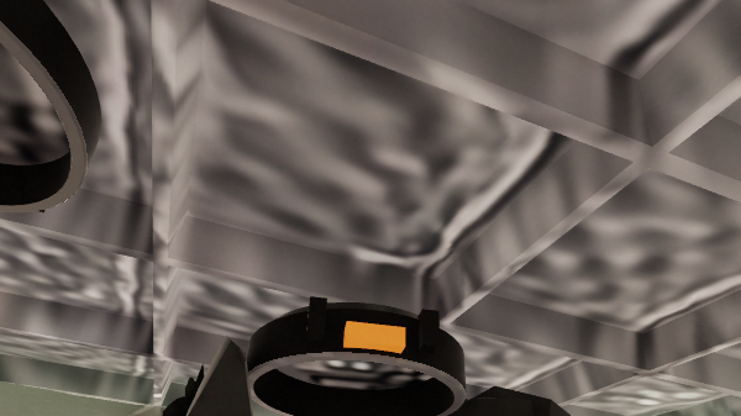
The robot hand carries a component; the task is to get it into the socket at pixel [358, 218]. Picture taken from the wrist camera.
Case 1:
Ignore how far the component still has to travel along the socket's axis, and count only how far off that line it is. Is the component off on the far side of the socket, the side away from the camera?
Yes
